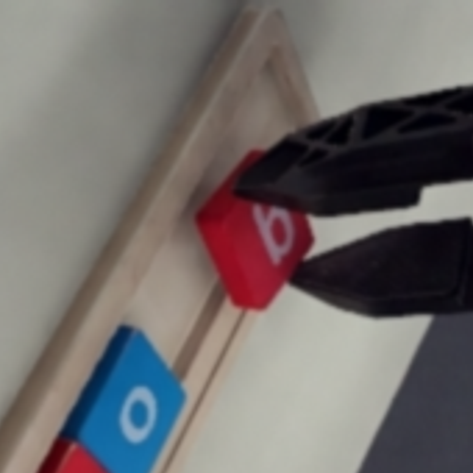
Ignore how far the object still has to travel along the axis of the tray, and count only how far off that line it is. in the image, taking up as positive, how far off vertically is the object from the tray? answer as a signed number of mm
-3.7 mm
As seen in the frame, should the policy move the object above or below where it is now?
Above
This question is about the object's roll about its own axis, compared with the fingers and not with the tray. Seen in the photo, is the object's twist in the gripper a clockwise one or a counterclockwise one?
It's a clockwise twist.
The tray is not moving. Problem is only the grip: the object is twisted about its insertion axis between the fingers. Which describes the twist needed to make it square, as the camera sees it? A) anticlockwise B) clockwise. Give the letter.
A
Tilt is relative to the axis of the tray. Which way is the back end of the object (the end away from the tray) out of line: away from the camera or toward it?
Toward it
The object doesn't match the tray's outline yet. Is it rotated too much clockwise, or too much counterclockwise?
It's rotated too much clockwise.
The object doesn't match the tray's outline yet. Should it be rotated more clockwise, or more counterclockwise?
It should be rotated more counterclockwise.
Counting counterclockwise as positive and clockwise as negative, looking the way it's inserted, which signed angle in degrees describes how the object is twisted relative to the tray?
-11°
